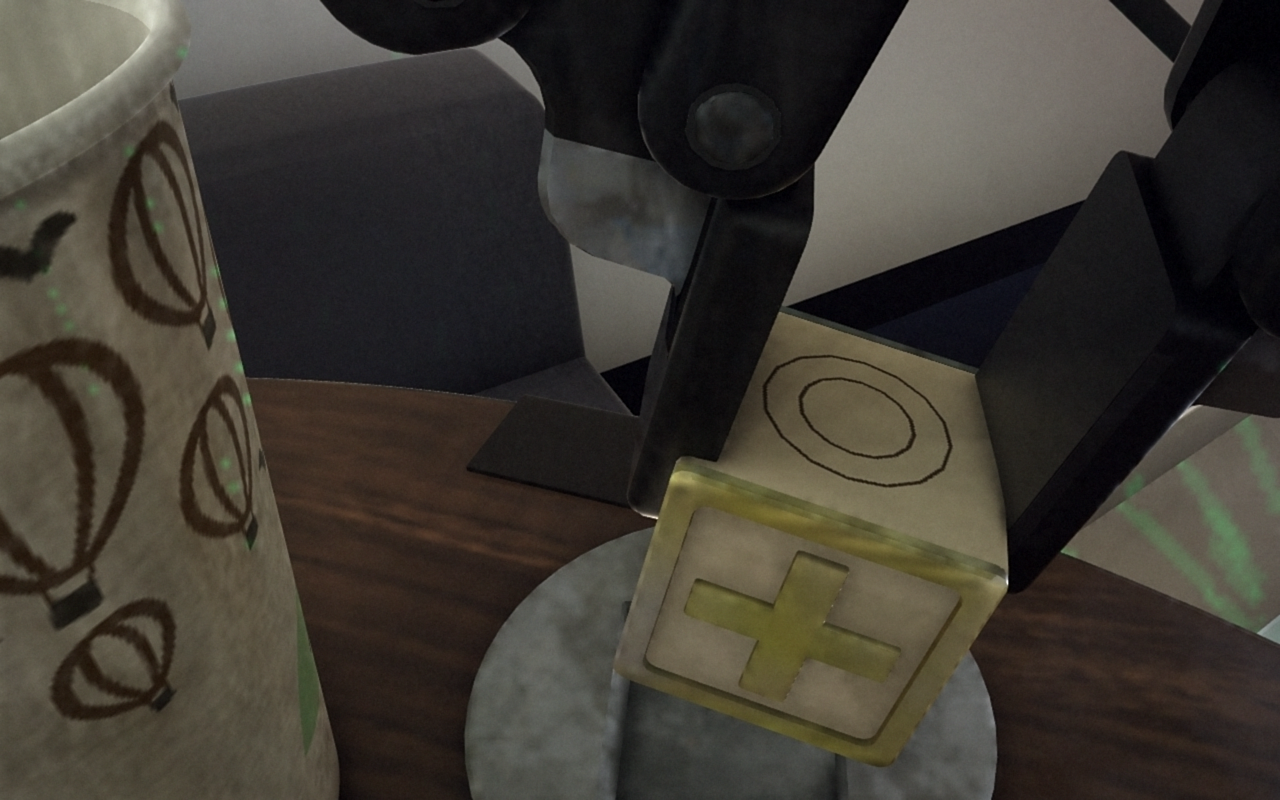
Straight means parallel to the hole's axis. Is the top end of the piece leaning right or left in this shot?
Right.

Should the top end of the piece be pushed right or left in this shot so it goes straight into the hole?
Left.

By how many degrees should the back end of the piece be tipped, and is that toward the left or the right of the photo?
16°, toward the left.

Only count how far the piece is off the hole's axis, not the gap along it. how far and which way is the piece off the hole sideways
5.9 mm right

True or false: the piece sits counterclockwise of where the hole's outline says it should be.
False.

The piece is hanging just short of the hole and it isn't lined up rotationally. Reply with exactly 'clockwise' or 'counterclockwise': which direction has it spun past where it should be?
clockwise

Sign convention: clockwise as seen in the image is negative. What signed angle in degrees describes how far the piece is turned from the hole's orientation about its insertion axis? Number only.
-9

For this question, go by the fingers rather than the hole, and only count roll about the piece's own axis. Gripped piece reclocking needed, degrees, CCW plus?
+8°

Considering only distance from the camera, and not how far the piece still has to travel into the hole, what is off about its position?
It is too close to the camera
